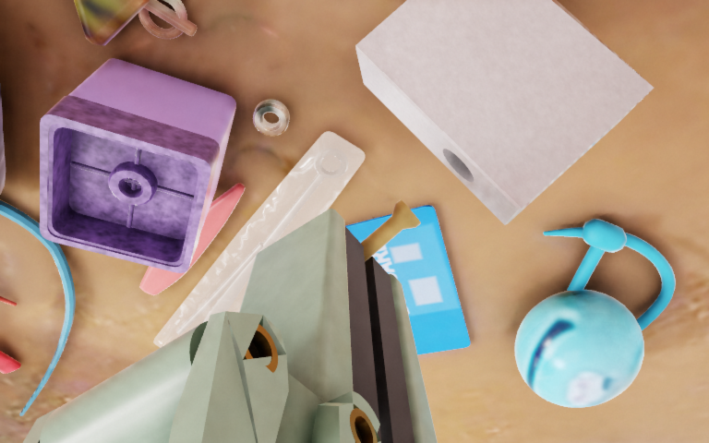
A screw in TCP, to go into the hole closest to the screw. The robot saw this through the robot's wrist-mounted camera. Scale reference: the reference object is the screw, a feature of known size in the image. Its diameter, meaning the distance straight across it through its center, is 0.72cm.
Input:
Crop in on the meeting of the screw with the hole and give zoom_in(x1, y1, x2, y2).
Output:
zoom_in(360, 120, 500, 260)
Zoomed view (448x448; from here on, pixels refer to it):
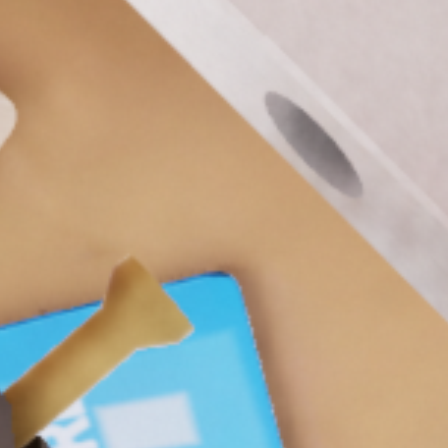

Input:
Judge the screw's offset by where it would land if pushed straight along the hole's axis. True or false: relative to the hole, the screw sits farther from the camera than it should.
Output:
True

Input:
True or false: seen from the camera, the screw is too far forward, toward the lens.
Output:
False

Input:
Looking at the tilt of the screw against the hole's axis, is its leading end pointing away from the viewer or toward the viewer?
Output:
Toward

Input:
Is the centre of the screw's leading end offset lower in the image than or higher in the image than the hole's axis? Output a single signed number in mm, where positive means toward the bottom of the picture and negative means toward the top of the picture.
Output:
+0.5

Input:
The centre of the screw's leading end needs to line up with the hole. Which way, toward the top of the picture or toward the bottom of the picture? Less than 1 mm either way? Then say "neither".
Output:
neither
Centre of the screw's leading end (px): (161, 292)
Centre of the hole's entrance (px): (313, 145)
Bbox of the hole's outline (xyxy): [264, 91, 363, 198]
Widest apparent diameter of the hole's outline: 141 px
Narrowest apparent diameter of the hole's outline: 36 px
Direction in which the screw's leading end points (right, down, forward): [0.76, -0.65, -0.02]
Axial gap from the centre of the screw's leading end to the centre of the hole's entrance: 14.3 mm
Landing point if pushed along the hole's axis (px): (308, 159)
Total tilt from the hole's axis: 4 degrees
